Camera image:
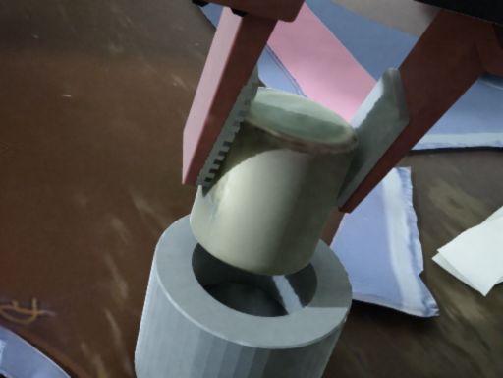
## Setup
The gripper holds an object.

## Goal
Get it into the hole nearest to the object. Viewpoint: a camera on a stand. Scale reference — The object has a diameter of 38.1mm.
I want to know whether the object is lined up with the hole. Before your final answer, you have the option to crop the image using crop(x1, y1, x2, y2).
crop(90, 60, 370, 340)
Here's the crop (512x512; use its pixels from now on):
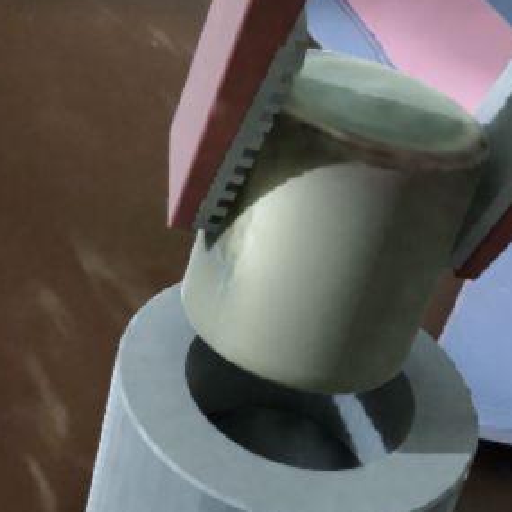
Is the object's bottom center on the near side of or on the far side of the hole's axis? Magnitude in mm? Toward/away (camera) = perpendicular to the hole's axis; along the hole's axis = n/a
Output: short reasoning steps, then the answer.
Bottom at (292, 325), hole at (301, 382)
Gap along the axis ≈ 8.6 mm
Pushed straight in, it lands at (281, 365)
Its miss has a component of 11.2 px to the far side
Scale that way ≈ 3.94 px/mm
Offset = 11.2 / 3.94 = 2.8 mm
=> far side, 2.8 mm
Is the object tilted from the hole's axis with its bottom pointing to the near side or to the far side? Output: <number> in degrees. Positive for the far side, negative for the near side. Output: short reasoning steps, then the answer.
Bottom at (292, 325)
30 mm back along its center line: (349, 165)
If it were straight, that would be at (337, 174)
The difference has a component of 13.9 px to the far side
At about 3.45 px/mm, that's 13.9 / 3.45 = 4.0 mm
Its top leans asin(4.0 / 30) = 8° that way, so its bottom points to the near side
=> -8
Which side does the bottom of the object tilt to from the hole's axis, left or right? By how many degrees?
left, 3°
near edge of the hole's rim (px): (278, 463)
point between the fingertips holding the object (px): (326, 202)
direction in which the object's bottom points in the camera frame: [-0.29, 0.84, 0.45]
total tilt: 8°
